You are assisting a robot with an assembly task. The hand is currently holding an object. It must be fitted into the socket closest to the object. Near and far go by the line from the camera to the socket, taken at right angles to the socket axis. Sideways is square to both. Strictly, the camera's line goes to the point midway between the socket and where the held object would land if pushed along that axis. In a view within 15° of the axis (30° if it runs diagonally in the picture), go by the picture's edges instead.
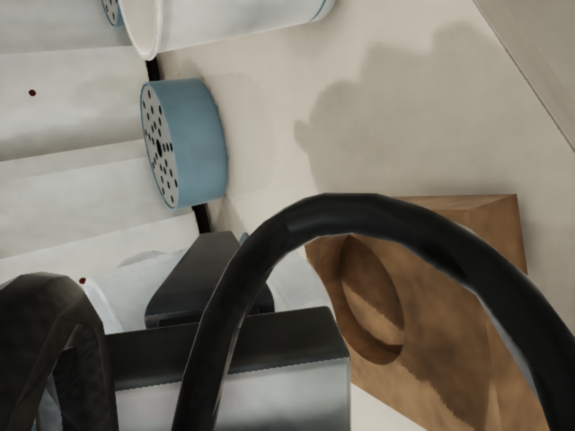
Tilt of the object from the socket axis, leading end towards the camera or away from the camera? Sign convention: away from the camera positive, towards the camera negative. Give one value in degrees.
6
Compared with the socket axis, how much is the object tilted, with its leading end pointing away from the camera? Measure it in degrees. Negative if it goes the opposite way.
6
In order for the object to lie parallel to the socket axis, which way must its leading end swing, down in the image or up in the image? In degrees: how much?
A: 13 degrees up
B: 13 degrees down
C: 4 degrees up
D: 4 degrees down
D
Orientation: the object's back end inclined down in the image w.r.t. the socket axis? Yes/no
yes
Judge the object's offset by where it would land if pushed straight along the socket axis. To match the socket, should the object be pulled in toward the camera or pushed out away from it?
Pushed out
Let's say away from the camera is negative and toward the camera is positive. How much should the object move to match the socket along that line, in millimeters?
-8.0 mm
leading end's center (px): (296, 303)
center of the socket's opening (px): (357, 299)
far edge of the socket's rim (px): (328, 309)
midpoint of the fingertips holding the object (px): (226, 325)
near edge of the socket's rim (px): (394, 286)
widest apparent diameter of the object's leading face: 130 px
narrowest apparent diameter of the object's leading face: 63 px
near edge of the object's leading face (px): (328, 289)
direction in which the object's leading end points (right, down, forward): [0.80, -0.26, 0.53]
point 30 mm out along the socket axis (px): (301, 321)
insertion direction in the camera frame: [0.87, -0.24, 0.43]
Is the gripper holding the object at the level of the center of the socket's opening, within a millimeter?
no
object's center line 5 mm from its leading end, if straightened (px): (286, 307)
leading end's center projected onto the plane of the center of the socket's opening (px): (359, 280)
